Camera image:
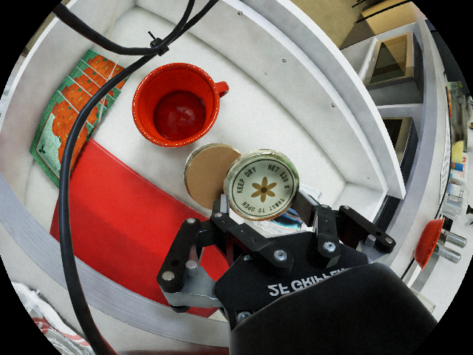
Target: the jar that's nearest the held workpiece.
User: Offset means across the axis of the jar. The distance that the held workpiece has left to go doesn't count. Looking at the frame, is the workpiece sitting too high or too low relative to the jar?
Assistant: Too low

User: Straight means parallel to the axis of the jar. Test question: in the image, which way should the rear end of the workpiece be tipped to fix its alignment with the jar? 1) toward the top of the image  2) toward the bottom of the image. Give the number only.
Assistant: 1

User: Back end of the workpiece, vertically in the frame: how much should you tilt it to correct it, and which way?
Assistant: 11°, up

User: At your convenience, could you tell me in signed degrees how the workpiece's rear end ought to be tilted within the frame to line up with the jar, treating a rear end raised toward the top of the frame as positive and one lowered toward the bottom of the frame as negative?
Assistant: +11°

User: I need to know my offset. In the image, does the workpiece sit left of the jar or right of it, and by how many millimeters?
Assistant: Right of it, 37.1 mm

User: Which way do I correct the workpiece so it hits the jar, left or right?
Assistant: left

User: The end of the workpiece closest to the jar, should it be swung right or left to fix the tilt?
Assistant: It should be swung left.

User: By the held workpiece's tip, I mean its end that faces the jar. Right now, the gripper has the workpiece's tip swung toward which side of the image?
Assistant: Right

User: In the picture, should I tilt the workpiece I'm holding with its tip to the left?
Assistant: Yes
